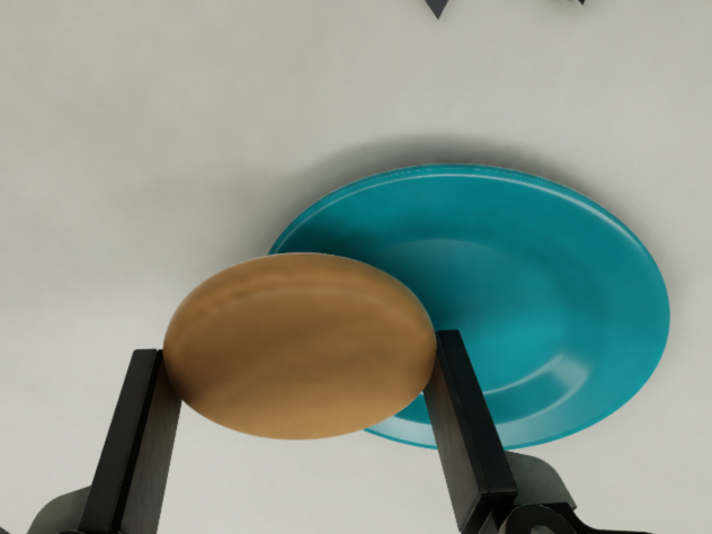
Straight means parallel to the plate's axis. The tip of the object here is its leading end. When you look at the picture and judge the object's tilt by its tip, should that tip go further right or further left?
The tip should go further right.
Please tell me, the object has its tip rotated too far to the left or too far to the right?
Too far to the left.
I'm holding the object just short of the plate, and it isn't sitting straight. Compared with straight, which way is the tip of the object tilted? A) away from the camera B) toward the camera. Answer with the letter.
B
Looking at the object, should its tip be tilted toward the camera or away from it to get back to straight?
away
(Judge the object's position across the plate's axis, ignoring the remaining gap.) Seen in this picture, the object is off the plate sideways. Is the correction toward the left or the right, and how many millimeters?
Toward the right, 35 mm
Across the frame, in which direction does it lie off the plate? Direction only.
left
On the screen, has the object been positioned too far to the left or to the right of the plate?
It has been positioned too far to the left.
